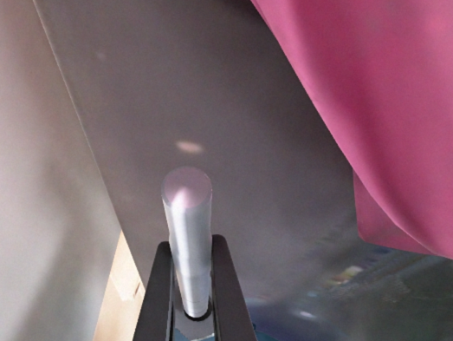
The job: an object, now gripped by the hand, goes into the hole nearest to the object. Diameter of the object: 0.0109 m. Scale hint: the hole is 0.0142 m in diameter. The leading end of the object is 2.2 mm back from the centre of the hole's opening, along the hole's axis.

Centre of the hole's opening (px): [197, 305]
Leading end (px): [195, 305]
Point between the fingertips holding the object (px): [191, 245]
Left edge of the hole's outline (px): [181, 305]
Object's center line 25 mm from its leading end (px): [194, 295]
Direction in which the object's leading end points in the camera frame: [0.12, 0.36, 0.92]
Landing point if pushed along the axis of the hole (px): [195, 305]

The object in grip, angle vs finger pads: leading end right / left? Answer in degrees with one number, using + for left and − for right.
0

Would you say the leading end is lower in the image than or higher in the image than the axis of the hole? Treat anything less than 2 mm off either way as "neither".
neither

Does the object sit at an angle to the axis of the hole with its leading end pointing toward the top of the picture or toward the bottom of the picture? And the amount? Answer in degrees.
4° down

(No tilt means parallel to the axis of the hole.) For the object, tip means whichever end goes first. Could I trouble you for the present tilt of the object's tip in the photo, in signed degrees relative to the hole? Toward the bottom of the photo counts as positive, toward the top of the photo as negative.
+4°

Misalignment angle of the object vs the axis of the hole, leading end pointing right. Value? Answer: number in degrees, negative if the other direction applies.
-1
